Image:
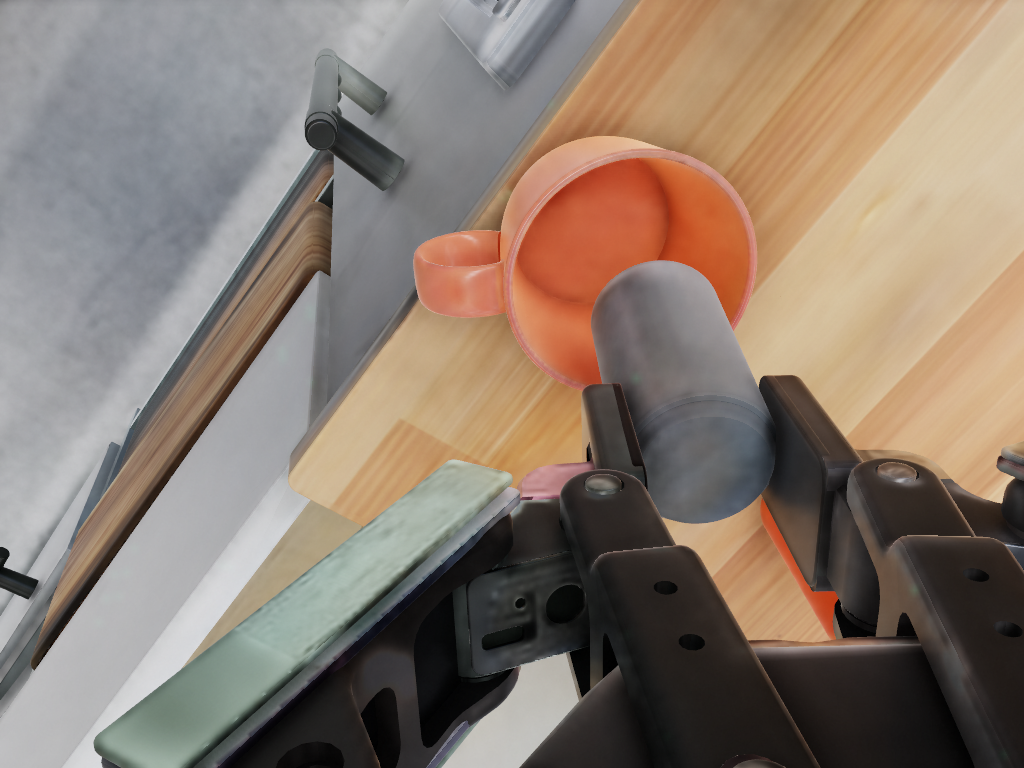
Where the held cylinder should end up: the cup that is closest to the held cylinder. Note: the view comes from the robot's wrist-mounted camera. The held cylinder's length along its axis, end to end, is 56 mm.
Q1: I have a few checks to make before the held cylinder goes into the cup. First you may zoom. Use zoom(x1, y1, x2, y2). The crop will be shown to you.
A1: zoom(340, 0, 930, 590)
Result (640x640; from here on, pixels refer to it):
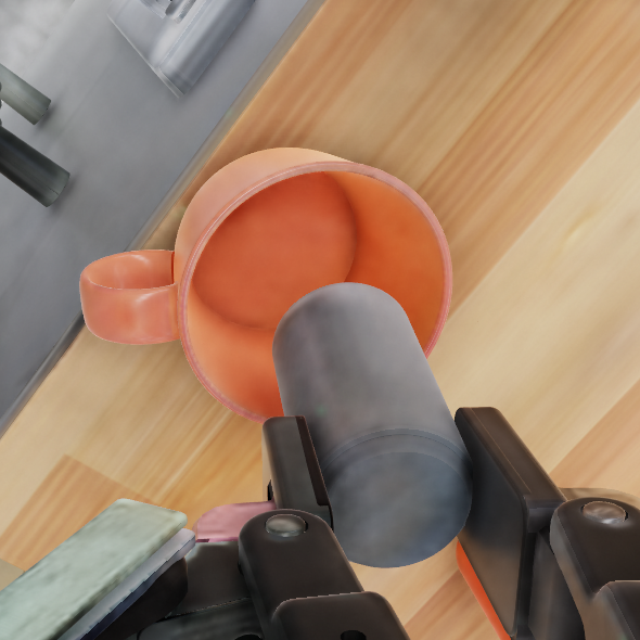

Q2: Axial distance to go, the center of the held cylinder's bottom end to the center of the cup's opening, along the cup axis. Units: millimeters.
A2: 7.4 mm

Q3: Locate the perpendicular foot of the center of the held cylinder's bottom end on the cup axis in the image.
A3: (328, 317)

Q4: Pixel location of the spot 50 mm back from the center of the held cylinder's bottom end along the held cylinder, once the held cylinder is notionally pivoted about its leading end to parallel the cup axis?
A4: (436, 467)

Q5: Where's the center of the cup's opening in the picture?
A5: (318, 304)

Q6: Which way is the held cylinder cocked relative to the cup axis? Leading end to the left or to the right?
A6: Right

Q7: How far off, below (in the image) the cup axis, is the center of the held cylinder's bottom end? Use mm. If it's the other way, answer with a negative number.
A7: +6.1

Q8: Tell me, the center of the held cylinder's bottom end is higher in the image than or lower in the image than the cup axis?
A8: Lower

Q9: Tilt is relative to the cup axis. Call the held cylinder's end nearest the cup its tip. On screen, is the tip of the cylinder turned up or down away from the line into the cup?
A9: up

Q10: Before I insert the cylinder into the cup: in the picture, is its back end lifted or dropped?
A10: Dropped

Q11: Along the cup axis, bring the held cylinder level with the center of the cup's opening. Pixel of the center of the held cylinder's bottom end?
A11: (330, 331)

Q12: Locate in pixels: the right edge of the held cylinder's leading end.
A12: (410, 345)

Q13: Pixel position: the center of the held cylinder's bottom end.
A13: (341, 344)

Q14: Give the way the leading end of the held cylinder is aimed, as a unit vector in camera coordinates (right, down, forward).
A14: [-0.02, -0.53, 0.84]

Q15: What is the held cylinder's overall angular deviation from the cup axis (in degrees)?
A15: 10°
